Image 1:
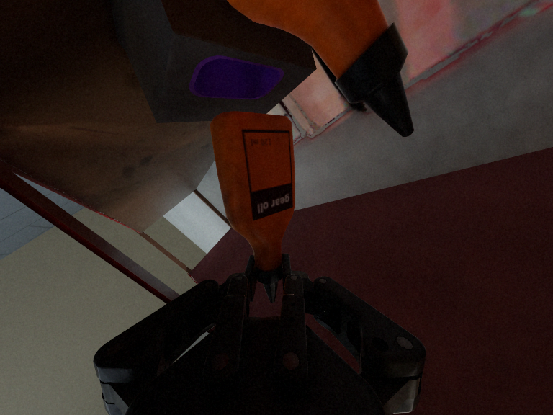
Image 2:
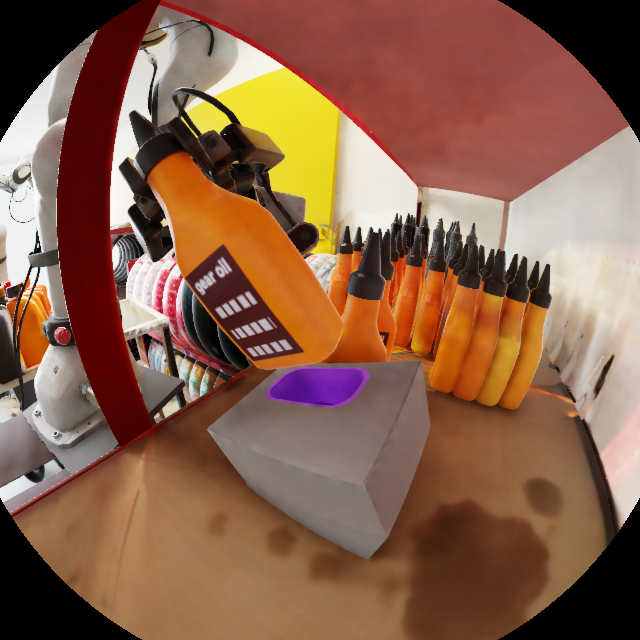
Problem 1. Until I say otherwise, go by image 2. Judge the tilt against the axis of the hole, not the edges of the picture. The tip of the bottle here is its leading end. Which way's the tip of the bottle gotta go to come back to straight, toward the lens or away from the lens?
Toward
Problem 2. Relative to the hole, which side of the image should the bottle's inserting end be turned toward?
Left
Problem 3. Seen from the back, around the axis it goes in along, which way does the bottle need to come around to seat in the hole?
Clockwise
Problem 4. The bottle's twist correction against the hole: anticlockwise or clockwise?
The twist correction is clockwise.
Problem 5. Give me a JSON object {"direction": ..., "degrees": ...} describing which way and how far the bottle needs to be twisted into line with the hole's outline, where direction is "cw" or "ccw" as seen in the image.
{"direction": "cw", "degrees": 3}
